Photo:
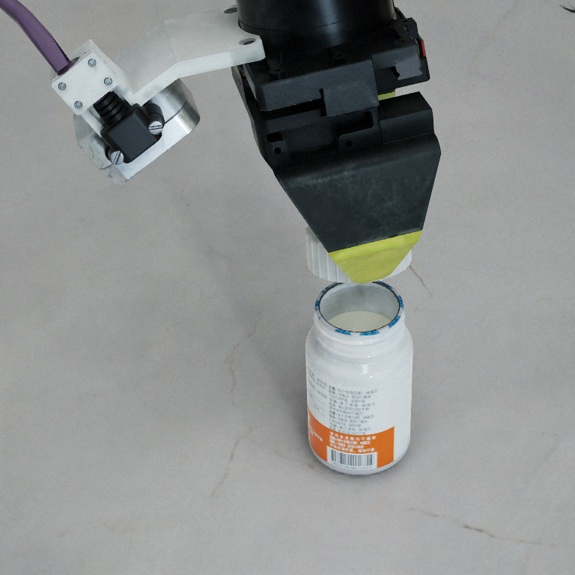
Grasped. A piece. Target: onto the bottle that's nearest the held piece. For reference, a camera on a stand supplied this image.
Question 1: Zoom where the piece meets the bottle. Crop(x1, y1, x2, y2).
crop(280, 160, 450, 330)
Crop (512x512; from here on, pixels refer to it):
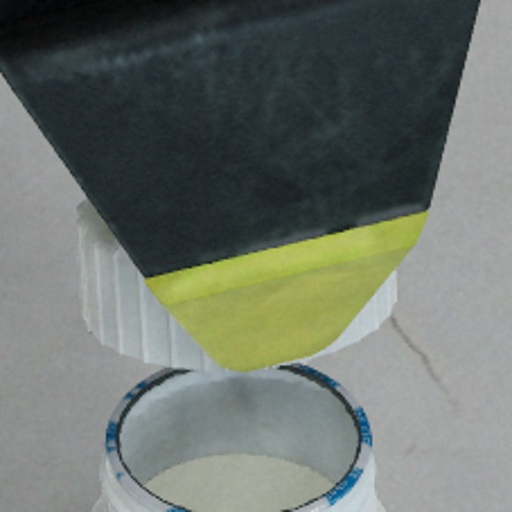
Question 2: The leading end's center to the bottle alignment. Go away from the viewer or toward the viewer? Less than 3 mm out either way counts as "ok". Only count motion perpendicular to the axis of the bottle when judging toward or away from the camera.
toward
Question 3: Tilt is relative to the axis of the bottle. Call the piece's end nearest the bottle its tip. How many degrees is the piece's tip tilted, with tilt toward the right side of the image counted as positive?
3°
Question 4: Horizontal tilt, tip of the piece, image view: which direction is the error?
Right
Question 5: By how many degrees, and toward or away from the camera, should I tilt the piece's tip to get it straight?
14 degrees, away from the camera.
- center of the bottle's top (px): (238, 436)
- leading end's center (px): (239, 303)
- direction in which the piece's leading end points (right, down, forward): [0.08, 0.90, 0.43]
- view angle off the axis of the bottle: 49°
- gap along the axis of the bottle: 12.2 mm
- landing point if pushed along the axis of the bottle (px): (239, 373)
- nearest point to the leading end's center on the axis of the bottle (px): (237, 366)
